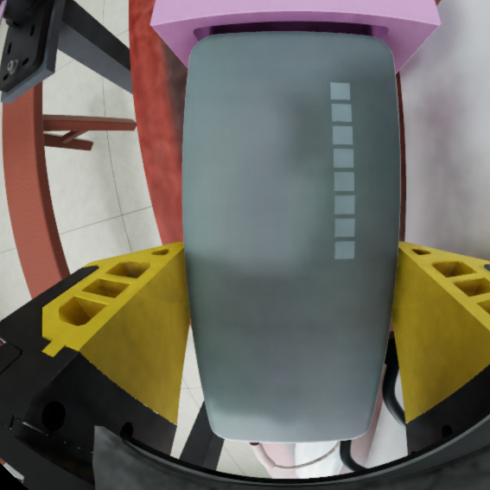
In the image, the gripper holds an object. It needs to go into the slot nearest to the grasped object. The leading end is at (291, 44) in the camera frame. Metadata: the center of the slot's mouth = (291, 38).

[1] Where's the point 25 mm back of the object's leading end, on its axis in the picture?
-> (291, 107)
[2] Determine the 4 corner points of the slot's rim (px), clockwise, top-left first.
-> (190, 28), (391, 26), (373, 56), (208, 57)
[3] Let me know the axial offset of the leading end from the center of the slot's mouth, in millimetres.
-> 3
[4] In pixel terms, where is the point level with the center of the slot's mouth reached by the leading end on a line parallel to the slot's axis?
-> (291, 36)
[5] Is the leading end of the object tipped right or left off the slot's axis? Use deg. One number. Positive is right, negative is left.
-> 1
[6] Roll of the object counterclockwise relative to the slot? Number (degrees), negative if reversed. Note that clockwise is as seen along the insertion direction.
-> -1
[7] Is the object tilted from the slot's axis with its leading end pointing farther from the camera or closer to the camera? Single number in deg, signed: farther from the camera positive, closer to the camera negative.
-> -2
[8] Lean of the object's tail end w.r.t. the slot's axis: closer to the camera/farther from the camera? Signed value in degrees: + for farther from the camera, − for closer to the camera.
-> 2
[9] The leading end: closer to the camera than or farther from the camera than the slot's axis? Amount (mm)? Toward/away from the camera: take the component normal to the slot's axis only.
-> 2 mm closer
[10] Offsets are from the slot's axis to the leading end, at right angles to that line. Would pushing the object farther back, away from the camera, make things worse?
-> No
